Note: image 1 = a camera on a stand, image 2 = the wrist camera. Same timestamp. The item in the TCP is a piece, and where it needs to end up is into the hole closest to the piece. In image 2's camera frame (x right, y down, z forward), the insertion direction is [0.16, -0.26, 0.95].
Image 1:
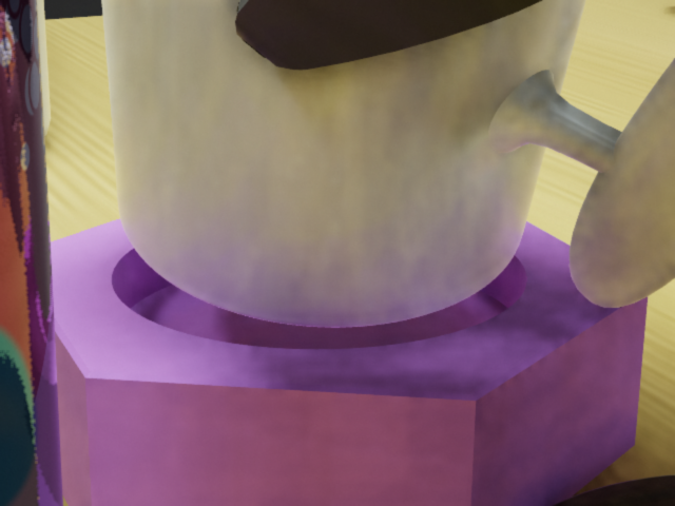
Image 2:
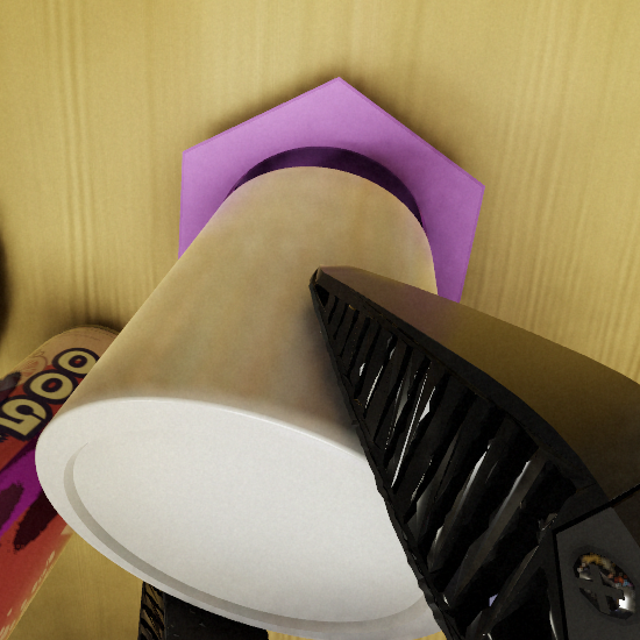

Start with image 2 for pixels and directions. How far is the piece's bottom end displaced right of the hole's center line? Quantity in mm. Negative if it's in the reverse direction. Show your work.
Leading end at [315, 262], hole at [317, 250]
Gap along the axis ≈ 13.1 mm
Pushed straight in, it lands at [317, 250]
Its miss has a component of 0.5 px right
Scale that way ≈ 2.66 px/mm
Offset = 0.5 / 2.66 = 0.2 mm
So: 0.2
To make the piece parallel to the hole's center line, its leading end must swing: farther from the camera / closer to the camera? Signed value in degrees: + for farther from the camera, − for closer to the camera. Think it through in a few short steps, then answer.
Leading end at [315, 262]
50 mm back along its center line: [286, 375]
If it were straight, that would be at [301, 328]
The difference has a component of 54.9 px farther from the camera
At about 3.44 px/mm, that's 54.9 / 3.44 = 16.0 mm
Its back end leans asin(16.0 / 50) = 19° that way, so its leading end points closer to the camera
So: 19
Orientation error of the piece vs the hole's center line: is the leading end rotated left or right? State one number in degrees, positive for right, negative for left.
1
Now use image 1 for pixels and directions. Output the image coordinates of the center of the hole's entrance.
[320, 270]
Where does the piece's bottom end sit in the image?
[321, 205]
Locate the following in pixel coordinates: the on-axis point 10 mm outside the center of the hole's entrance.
[320, 221]
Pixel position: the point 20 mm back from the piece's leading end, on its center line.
[331, 117]
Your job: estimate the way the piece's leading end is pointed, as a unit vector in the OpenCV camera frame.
[-0.09, 0.79, 0.60]
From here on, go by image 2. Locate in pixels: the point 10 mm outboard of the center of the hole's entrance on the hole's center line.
[315, 259]
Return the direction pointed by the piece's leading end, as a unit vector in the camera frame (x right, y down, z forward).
[0.23, -0.54, 0.81]
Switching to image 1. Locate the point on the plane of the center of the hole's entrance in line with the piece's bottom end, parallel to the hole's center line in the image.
[321, 269]
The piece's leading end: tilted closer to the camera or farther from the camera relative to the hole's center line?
Farther
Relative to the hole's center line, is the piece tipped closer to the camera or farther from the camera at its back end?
Closer
